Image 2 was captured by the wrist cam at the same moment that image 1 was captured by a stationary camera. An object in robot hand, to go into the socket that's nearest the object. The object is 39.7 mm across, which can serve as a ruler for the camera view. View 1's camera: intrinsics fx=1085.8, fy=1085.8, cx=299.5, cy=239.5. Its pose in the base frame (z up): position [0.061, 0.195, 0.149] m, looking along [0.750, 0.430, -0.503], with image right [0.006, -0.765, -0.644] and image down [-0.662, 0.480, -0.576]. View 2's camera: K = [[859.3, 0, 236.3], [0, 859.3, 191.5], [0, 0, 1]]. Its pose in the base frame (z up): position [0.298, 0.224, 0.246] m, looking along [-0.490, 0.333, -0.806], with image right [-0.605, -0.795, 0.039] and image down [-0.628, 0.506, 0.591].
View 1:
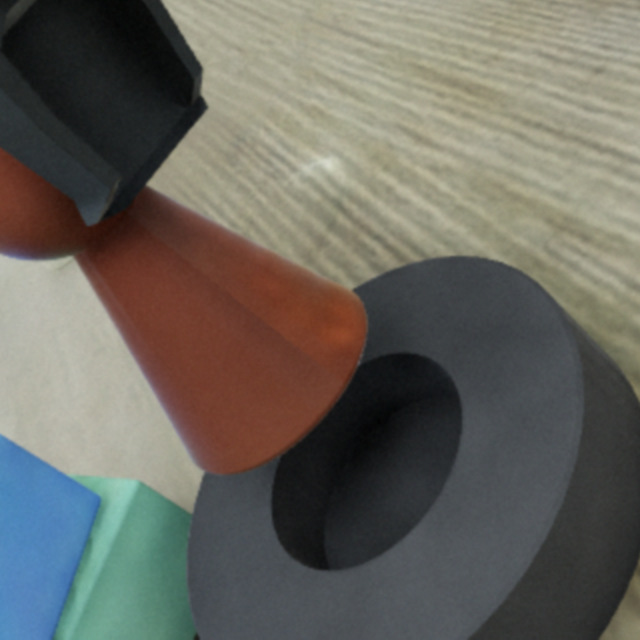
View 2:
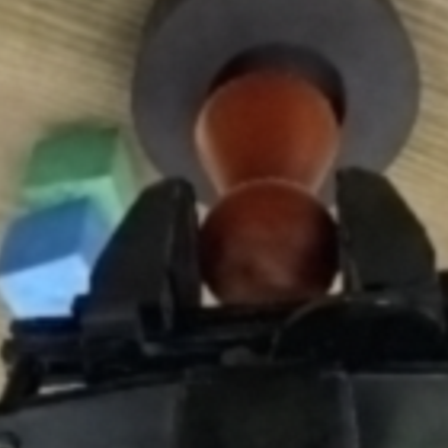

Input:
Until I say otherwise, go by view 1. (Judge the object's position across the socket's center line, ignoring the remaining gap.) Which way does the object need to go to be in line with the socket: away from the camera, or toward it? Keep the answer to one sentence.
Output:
It needs to go toward the camera.
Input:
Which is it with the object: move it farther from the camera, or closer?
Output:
Move it closer to the camera, 4.9 mm.
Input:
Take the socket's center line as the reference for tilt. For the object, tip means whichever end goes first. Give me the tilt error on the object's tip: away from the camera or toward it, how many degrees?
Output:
Toward the camera, 5°
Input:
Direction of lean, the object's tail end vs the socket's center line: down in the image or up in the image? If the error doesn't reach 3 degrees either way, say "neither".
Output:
Up
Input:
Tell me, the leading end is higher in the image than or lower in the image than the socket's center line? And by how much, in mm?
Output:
1.5 mm higher
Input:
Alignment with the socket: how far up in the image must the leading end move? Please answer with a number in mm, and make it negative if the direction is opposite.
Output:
-1.5
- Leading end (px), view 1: [279, 380]
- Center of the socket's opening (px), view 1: [361, 455]
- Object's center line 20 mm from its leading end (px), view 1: [201, 307]
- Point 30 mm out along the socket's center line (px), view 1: [248, 368]
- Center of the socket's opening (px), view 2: [276, 106]
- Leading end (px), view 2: [266, 136]
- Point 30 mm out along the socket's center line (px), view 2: [284, 163]
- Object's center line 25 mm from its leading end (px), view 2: [267, 180]
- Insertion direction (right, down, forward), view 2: [-0.04, -0.59, 0.81]
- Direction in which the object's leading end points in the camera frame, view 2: [0.02, -0.51, 0.86]
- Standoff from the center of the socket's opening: 20.5 mm
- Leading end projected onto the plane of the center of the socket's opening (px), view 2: [262, 99]
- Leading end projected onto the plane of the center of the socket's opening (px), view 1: [352, 438]
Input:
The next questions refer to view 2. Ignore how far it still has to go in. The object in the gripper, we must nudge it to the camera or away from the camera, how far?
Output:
Away from the camera, 3.3 mm.
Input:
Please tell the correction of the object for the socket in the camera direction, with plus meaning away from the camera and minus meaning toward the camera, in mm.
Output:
+3.3 mm
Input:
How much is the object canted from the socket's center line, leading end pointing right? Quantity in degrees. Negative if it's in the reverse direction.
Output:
3
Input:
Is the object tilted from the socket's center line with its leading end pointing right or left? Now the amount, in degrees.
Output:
3 degrees right
